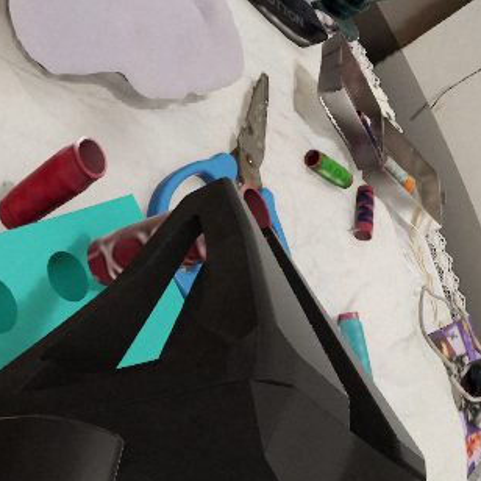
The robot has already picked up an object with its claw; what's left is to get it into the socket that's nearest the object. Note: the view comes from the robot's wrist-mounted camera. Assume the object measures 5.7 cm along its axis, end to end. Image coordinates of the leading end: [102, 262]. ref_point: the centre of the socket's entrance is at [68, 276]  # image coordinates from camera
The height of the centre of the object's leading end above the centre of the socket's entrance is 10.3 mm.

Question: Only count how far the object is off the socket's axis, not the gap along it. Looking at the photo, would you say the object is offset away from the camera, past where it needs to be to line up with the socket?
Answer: Yes
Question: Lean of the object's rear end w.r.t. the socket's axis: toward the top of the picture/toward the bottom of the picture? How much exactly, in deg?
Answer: Down, 6 degrees
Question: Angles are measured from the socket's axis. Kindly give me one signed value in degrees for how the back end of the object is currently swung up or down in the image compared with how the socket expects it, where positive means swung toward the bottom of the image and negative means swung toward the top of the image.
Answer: +6°
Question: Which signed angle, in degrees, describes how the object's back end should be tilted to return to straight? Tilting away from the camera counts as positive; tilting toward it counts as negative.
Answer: -3°
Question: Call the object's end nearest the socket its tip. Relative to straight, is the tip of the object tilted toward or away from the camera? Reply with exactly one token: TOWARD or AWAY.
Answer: TOWARD
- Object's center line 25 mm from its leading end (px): [161, 245]
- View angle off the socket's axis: 36 degrees
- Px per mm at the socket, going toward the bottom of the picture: 3.2
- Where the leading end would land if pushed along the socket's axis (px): [84, 271]
